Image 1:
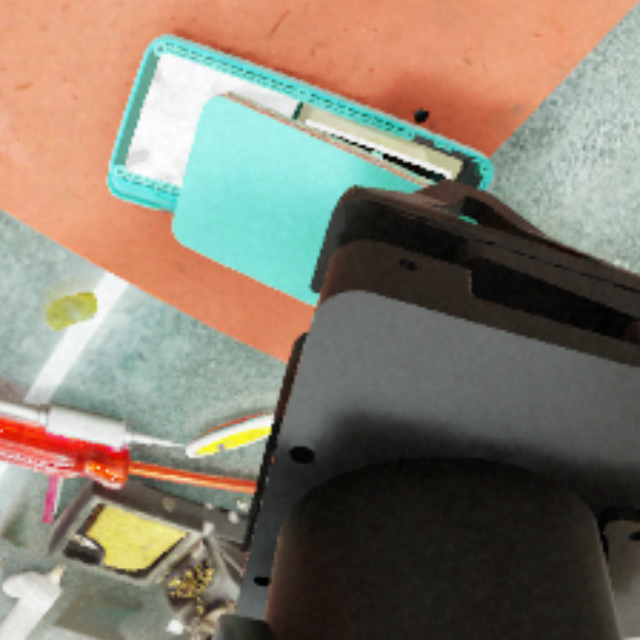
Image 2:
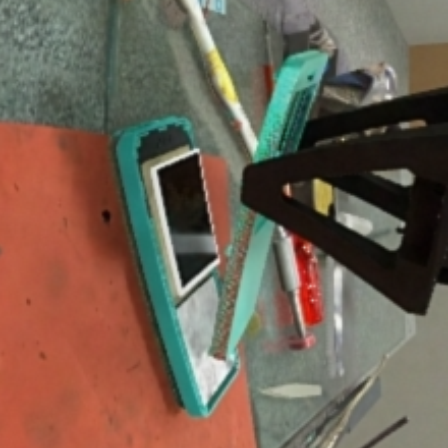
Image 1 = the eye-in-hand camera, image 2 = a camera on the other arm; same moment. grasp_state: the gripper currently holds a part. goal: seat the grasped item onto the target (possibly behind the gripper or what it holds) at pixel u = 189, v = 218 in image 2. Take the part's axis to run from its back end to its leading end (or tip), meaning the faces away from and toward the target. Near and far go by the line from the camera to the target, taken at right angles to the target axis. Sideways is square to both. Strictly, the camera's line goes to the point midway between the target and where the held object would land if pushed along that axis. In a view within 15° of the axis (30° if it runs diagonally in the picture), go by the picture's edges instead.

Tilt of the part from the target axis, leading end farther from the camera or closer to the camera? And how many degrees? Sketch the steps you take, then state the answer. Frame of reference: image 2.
If it were straight, the part would be seen about 67° from end-on
It's seen about 79° from end-on
Its back end leans 79 - 67 = 12° farther from the camera, so its leading end points closer to the camera
So: closer, 12°
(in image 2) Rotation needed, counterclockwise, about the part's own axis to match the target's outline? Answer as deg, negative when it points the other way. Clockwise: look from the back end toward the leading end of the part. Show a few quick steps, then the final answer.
Across its leading end, its midline runs from (222, 331) to (290, 63)
Matched to the target, that would run from (219, 335) to (293, 63)
So it's rolled about 4° counterclockwise
So: -4
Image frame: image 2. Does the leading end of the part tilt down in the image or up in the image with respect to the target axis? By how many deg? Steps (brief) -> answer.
Leading end at (248, 207)
10 mm back along its center line: (271, 212)
If it were straight, that would be at (271, 203)
The difference has a component of 9.5 px down in the image
At about 2.44 px/mm, that's 9.5 / 2.44 = 3.9 mm
Its back end leans asin(3.9 / 10) = 23° that way, so its leading end points up in the image
So: up, 23°
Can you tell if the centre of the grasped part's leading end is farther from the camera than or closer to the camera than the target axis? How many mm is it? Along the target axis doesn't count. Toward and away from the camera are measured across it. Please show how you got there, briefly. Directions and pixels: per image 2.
Image 2: leading end at (248, 207), target at (189, 218)
Image 1: leading end at (376, 237), target at (357, 200)
Let g be the gap along the axis, d the offset away from image 2's camera, and s the offset downward in image 2
s ≈ 0.0 mm
In image 2 it looks 23.4 mm out along the axis: 0.89 g + 0.46 d = 23.4
In image 1 it looks 0.7 mm across the axis (right is positive): -0.83 d - 0.56 s = 0.7
Solving: g = 26.7 mm, d = -0.8 mm
So: closer, 0.8 mm
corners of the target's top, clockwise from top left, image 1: (306, 119), (453, 173), (401, 270), (260, 229)
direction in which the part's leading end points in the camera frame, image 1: [0.10, -0.46, 0.88]
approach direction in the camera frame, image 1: [-0.32, -0.53, 0.79]
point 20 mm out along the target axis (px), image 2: (233, 209)
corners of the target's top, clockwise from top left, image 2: (153, 166), (199, 147), (221, 262), (182, 296)
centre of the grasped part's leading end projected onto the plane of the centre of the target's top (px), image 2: (188, 218)
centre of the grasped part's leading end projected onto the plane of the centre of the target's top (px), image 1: (359, 198)
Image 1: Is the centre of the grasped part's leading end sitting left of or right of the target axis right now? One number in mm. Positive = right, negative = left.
0.7
